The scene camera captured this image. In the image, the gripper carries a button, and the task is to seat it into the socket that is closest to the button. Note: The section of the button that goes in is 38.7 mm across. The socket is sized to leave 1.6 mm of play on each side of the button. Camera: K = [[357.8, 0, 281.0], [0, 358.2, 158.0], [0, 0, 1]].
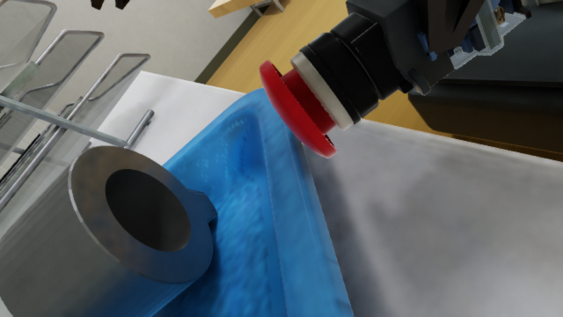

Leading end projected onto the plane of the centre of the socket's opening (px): (154, 236)
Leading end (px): (284, 120)

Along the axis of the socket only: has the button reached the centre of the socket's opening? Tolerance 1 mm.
No
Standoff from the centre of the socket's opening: 68.3 mm
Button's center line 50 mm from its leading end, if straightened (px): (404, 13)

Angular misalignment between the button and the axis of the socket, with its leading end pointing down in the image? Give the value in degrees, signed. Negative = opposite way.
-4

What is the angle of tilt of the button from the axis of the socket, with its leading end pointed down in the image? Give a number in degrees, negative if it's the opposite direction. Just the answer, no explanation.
-4
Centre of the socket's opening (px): (151, 208)

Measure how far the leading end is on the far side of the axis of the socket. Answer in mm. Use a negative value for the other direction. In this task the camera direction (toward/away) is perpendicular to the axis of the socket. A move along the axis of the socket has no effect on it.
-12.1

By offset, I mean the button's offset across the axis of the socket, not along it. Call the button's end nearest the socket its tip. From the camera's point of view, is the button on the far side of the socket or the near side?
The near side
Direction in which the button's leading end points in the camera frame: [-0.79, 0.59, 0.17]
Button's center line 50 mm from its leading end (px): (409, 24)

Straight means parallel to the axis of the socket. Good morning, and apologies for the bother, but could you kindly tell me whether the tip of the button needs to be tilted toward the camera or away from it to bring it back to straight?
Away
